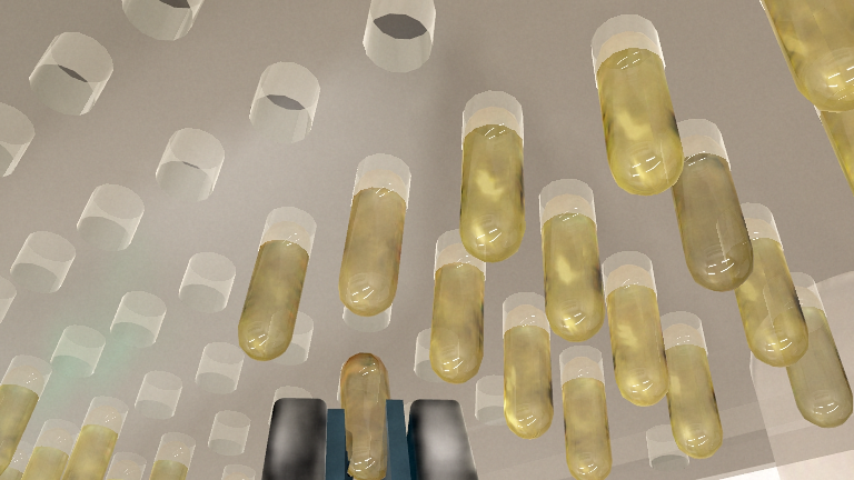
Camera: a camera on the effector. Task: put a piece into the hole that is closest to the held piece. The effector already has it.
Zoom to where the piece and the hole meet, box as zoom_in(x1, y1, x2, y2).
zoom_in(220, 190, 510, 480)
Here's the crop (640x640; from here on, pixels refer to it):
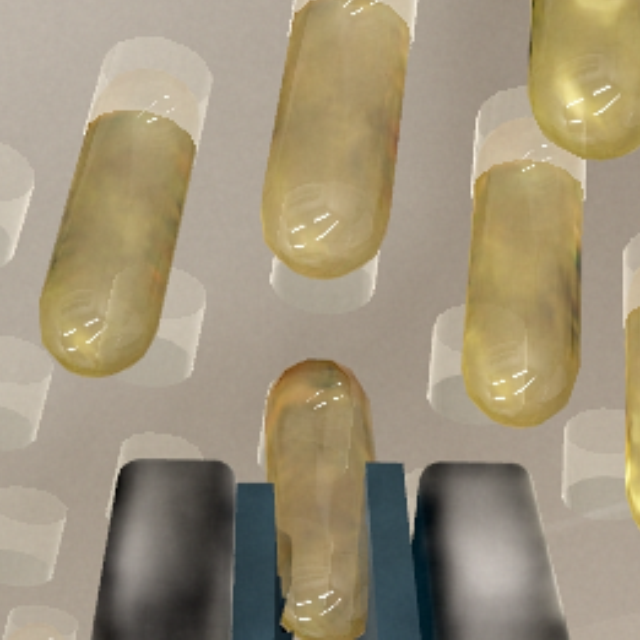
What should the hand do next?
Tilt the piece's tail end 7.5° left and 18.2° away from the camera, pivoting on its leading end. Shift the piece 2.0 mm toward the camera. Then slide it straight in.
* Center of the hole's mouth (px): (322, 284)
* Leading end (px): (315, 376)
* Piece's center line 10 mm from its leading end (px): (323, 496)
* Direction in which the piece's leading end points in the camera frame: [-0.11, -0.52, 0.85]
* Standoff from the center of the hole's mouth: 5.2 mm
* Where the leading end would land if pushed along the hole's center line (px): (325, 303)
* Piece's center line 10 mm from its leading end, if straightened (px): (294, 529)
